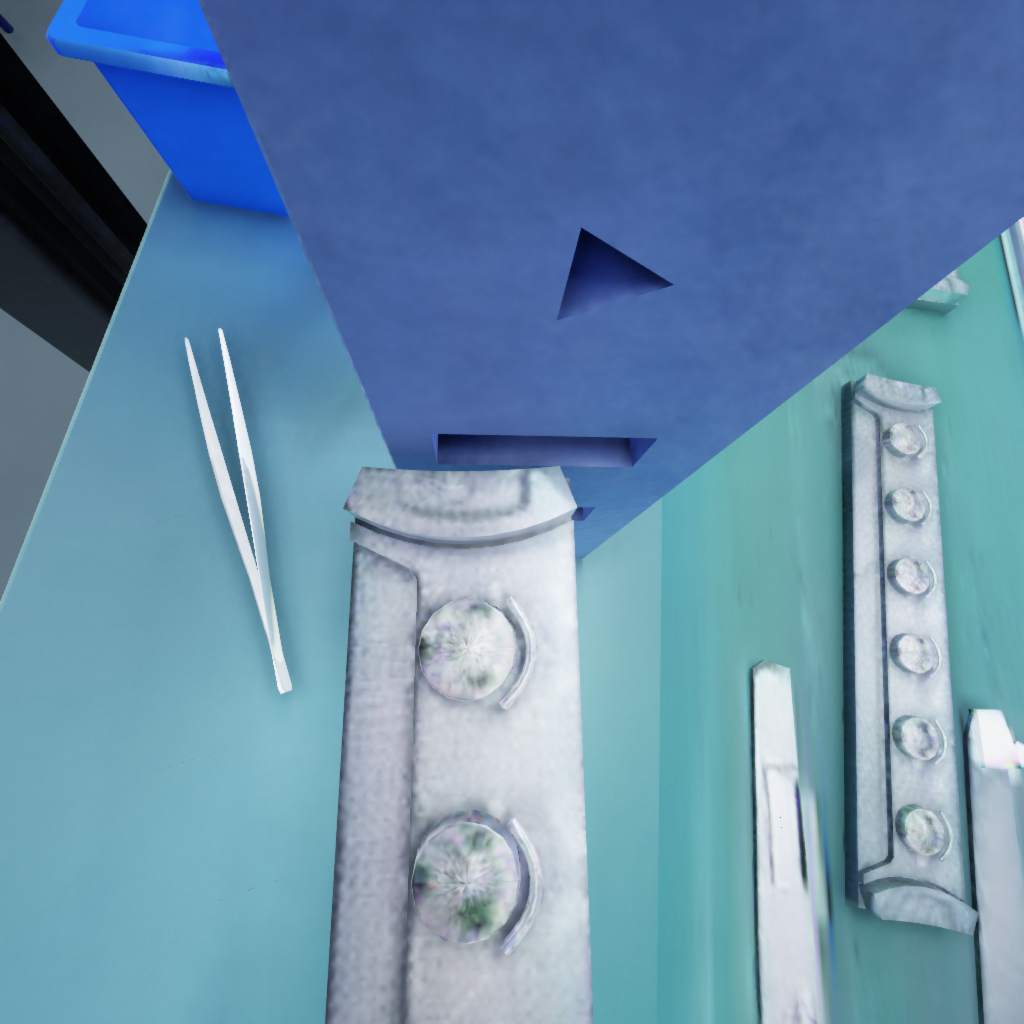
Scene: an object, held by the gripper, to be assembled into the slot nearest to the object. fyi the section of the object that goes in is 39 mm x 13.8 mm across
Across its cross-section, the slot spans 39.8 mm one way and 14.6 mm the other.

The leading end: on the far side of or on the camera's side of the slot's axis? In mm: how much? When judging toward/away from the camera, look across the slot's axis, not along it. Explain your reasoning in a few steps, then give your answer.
Leading end at (464, 477), slot at (541, 452)
Gap along the axis ≈ 5.3 mm
Pushed straight in, it lands at (464, 450)
Its miss has a component of 1.9 px towards the camera
Scale that way ≈ 2.05 px/mm
Offset = 1.9 / 2.05 = 0.9 mm
Answer: 0.9 mm to the camera's side

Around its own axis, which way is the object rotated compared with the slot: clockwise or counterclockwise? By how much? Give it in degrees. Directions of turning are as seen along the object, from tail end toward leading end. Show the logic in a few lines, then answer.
Across its leading end, its midline runs from (357, 478) to (570, 477)
Matched to the slot, that would run from (355, 476) to (569, 478)
So it's rolled about 3° counterclockwise
Answer: 3° counterclockwise

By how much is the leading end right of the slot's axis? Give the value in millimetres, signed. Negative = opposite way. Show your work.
Leading end at (464, 477), slot at (541, 452)
Gap along the axis ≈ 5.3 mm
Pushed straight in, it lands at (464, 450)
Its miss has a component of 76.6 px left
Scale that way ≈ 5.34 px/mm
Offset = 76.6 / 5.34 = 14.3 mm
Answer: -14.3

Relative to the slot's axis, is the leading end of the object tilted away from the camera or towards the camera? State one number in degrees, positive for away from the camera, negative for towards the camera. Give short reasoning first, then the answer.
If it were straight, the object would be seen about 71° from end-on
It's seen about 73° from end-on
Its tail end leans 73 - 71 = 2° away from the camera, so its leading end points towards the camera
Answer: -2

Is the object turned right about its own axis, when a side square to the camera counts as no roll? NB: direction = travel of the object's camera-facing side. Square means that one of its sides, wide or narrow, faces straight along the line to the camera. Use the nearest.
No
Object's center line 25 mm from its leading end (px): (462, 617)
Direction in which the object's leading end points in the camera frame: [-0.01, -0.98, 0.22]
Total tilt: 3°
